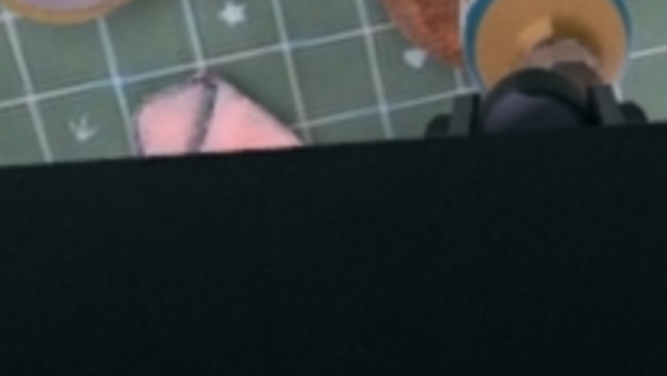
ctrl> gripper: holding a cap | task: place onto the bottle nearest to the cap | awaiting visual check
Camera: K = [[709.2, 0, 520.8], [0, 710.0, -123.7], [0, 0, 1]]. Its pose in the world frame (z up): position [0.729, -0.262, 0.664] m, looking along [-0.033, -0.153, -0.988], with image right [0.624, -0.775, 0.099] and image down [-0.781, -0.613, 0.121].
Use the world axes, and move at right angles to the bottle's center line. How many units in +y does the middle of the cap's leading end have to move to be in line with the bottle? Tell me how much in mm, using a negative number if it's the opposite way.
-10.7
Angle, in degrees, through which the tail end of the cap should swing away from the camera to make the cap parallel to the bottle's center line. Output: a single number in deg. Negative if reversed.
0
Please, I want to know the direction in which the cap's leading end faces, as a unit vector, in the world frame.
[0.06, -0.04, -1.00]
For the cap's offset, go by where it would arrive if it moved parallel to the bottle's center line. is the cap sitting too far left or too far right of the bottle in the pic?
too far left
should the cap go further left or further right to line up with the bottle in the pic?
further right
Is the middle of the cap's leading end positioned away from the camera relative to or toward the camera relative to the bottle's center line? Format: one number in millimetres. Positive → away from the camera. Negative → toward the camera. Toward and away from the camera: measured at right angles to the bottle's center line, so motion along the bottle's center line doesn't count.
-5.0
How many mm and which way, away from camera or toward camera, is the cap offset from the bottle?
5.0 mm toward the camera.
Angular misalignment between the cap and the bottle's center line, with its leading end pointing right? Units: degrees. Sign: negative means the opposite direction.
4
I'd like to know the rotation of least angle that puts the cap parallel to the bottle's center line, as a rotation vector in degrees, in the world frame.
[2, 4, 0]
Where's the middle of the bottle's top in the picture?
(569, 93)
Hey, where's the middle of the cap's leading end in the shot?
(534, 115)
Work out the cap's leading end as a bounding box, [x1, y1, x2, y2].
[481, 65, 586, 164]
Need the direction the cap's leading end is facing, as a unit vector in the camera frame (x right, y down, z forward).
[-0.03, -0.14, 0.99]
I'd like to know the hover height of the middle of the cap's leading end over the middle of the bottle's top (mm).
15.9 mm
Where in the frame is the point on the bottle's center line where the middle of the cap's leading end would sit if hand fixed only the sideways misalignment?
(578, 117)
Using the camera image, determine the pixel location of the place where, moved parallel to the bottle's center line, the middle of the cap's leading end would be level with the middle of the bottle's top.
(528, 91)
